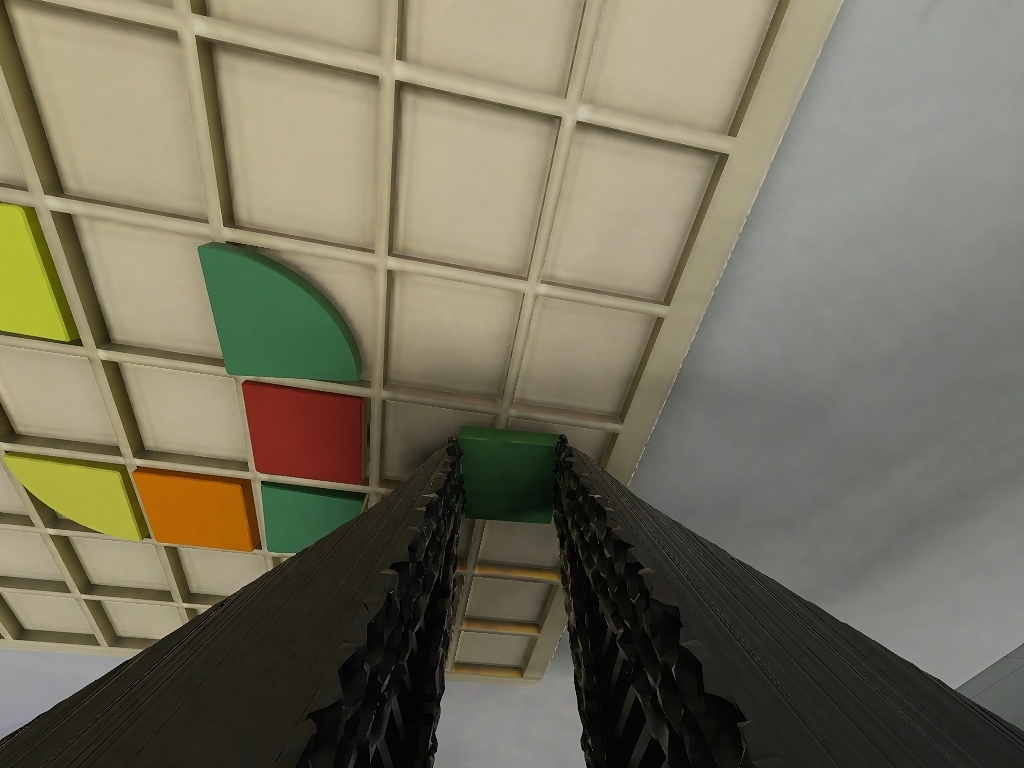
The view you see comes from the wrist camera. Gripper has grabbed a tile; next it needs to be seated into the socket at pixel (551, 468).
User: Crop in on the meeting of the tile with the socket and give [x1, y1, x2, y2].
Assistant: [300, 270, 690, 660]
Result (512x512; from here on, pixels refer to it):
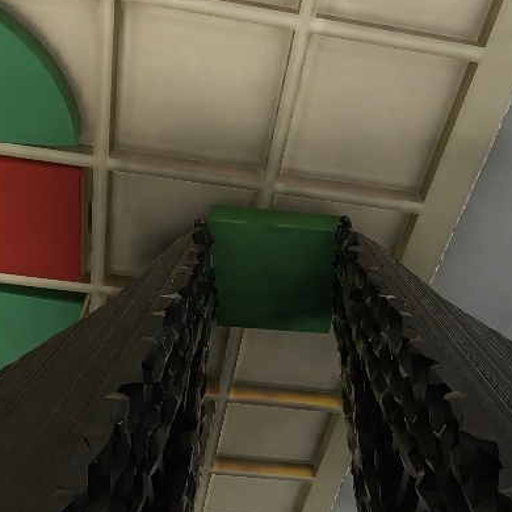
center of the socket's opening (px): (330, 260)
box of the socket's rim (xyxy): [249, 191, 419, 319]
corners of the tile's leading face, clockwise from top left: (210, 203), (351, 215), (327, 316), (203, 307)
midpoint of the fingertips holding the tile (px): (275, 253)
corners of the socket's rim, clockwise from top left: (273, 191), (419, 213), (378, 319), (249, 303)
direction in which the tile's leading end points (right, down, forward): [-0.02, -0.47, 0.88]
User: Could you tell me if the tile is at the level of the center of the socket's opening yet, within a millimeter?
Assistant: yes
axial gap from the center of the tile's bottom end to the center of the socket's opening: 0.5 mm
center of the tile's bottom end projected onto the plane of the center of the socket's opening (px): (273, 262)
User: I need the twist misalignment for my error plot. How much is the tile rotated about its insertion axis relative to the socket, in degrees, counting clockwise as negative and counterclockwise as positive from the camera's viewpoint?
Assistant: 4°
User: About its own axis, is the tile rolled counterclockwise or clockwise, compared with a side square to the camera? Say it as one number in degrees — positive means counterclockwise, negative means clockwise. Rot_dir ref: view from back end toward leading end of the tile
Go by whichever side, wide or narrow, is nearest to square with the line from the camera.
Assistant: -8
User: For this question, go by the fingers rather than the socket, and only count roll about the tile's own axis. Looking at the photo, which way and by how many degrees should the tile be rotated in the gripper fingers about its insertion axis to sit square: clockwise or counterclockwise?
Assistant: counterclockwise, 6°
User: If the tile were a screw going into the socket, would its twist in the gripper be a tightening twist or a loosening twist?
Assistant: It would be a tightening twist of 6 degrees.
